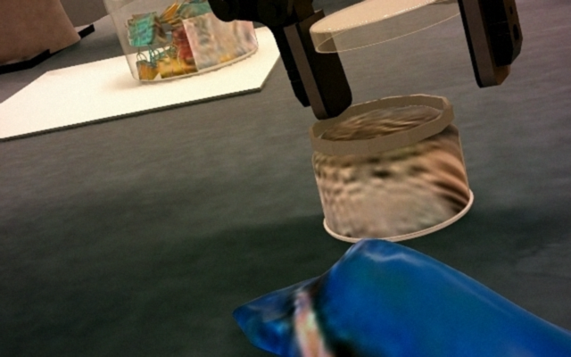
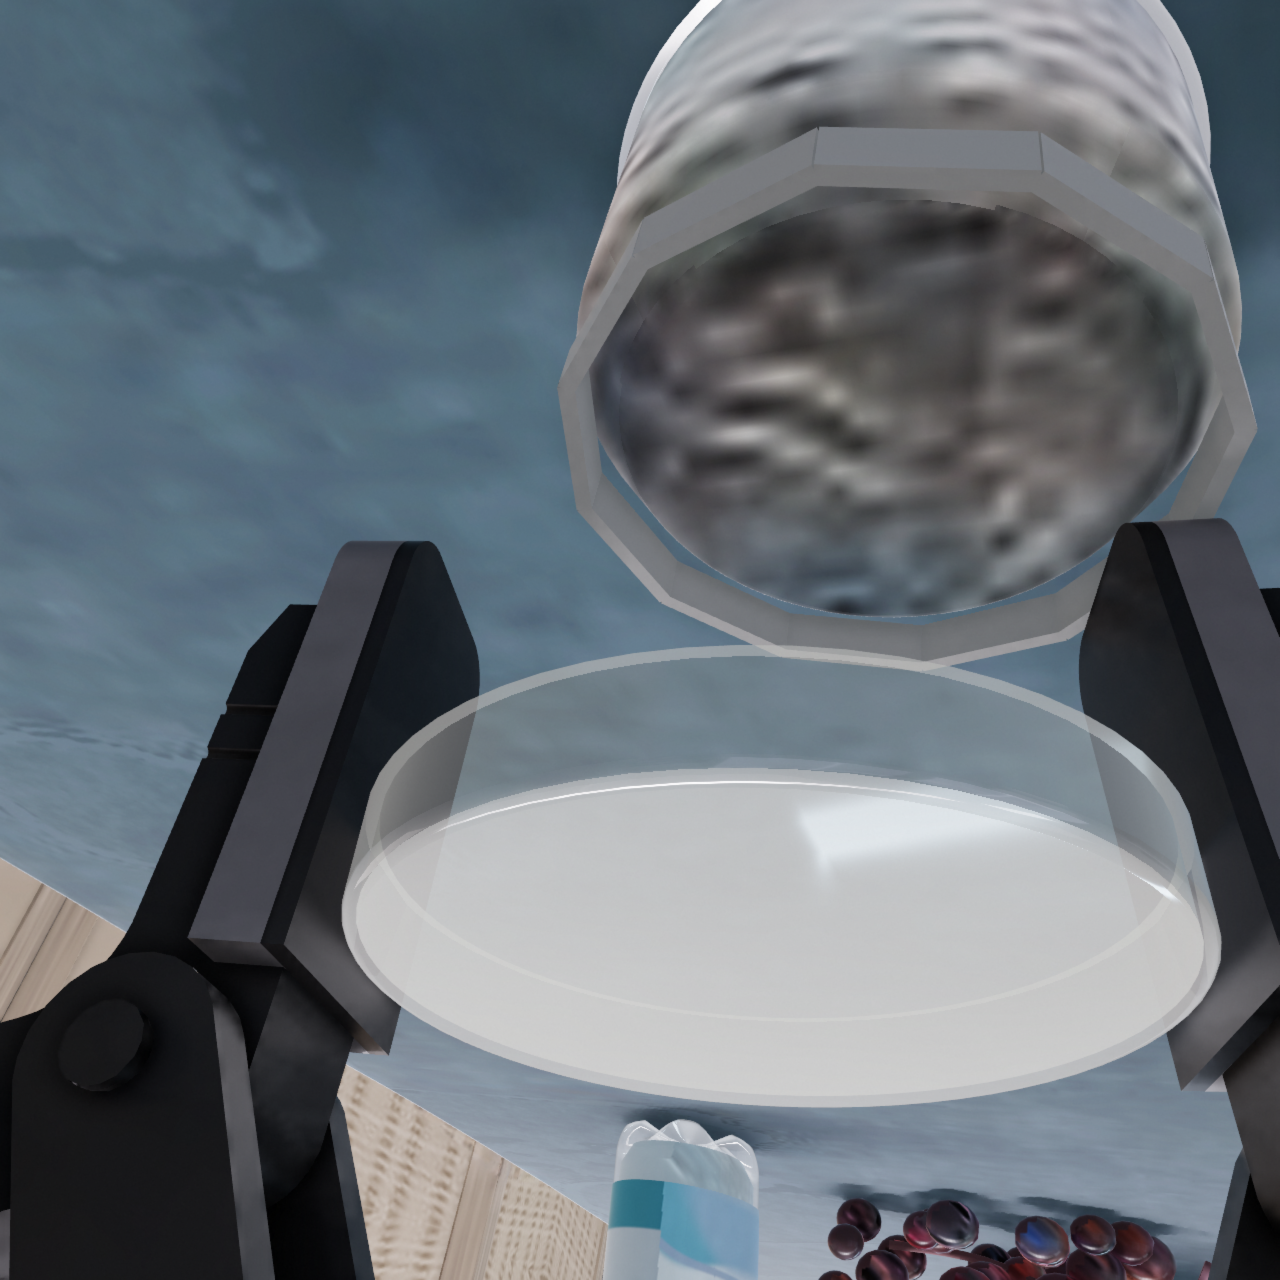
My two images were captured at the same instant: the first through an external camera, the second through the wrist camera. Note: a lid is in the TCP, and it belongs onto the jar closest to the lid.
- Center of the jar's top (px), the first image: (378, 117)
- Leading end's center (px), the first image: (393, 24)
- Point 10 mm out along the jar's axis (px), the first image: (373, 90)
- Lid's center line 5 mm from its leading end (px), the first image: (390, 11)
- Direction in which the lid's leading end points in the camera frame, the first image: [0.31, 0.92, 0.26]
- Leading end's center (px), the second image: (761, 886)
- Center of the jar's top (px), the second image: (880, 473)
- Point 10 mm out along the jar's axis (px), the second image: (874, 568)
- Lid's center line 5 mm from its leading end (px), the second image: (760, 951)
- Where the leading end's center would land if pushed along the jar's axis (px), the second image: (795, 587)
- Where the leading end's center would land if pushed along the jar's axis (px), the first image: (409, 103)
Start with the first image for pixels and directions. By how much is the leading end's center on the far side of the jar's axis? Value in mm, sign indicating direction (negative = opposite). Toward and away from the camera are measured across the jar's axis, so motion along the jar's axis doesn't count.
10.6
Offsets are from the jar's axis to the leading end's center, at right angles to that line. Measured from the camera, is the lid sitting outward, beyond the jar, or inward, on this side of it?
Outward
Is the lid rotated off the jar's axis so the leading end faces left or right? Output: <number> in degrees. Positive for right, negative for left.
5
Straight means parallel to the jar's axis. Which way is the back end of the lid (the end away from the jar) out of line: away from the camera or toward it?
Away from the camera
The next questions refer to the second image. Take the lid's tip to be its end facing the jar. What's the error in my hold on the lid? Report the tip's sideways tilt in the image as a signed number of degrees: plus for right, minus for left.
-5°
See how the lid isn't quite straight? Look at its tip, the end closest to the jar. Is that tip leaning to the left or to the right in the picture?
Left
